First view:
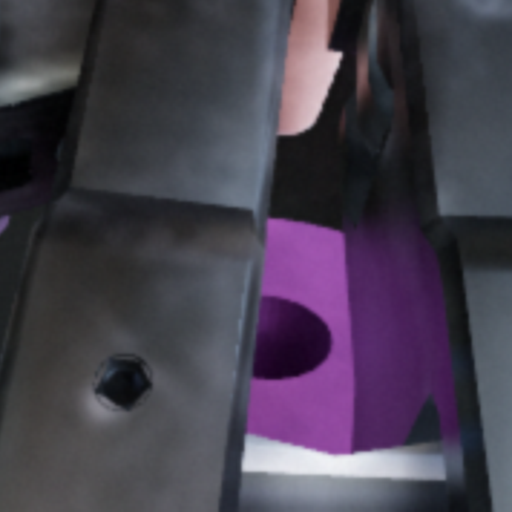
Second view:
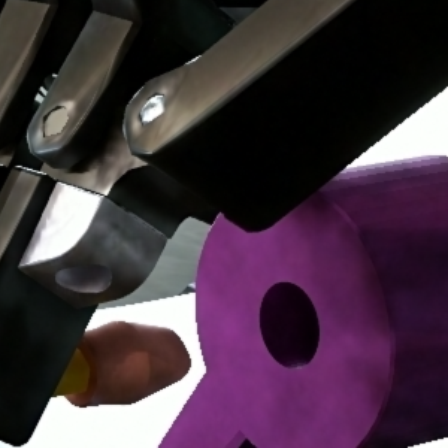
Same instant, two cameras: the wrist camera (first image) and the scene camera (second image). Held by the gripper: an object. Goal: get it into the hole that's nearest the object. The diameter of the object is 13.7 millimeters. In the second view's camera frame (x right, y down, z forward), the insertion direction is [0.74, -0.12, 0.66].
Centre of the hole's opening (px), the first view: (264, 335)
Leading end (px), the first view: (273, 125)
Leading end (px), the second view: (182, 352)
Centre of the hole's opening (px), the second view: (289, 325)
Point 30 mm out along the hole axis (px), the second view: (152, 353)
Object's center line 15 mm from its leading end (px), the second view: (110, 364)
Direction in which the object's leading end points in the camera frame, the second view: [0.74, -0.10, 0.66]
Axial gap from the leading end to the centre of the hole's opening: 25.1 mm
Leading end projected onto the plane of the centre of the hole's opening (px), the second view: (295, 328)
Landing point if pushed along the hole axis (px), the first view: (250, 333)

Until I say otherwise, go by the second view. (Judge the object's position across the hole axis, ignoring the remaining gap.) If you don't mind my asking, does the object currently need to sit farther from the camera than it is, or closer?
farther

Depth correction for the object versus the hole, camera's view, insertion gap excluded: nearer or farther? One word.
farther

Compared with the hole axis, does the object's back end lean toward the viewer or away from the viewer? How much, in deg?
0°
